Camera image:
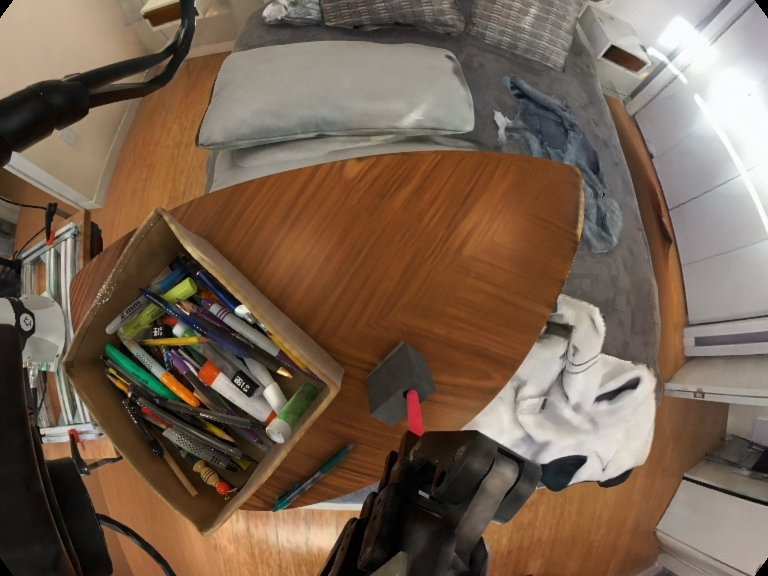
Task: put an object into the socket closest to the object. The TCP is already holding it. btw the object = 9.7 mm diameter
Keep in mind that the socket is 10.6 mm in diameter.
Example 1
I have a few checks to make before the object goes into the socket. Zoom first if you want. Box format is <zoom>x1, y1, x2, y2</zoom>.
<zoom>360, 360, 460, 460</zoom>
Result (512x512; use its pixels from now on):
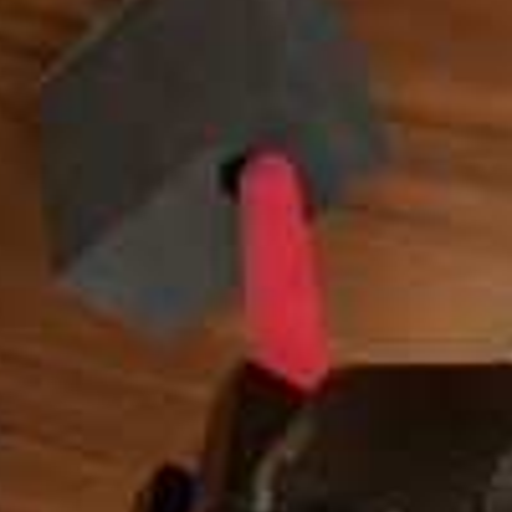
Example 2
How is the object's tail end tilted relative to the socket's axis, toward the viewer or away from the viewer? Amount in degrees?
12° toward
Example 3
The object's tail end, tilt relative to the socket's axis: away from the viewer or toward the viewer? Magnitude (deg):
12° toward
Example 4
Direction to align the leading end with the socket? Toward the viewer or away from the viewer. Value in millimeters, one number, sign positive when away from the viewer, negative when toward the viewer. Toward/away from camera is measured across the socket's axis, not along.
3.3
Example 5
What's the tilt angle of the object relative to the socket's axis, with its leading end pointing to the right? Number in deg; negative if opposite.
4
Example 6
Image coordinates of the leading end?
[266, 169]
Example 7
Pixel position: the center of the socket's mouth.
[250, 175]
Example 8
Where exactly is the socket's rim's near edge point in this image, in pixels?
[244, 152]
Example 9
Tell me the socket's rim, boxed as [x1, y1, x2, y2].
[218, 151, 282, 199]
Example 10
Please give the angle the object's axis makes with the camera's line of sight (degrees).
30
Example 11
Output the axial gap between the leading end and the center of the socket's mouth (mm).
3.2
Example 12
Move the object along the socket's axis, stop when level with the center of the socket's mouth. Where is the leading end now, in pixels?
[262, 157]
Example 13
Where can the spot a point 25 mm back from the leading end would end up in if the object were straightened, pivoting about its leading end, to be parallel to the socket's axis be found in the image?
[294, 274]
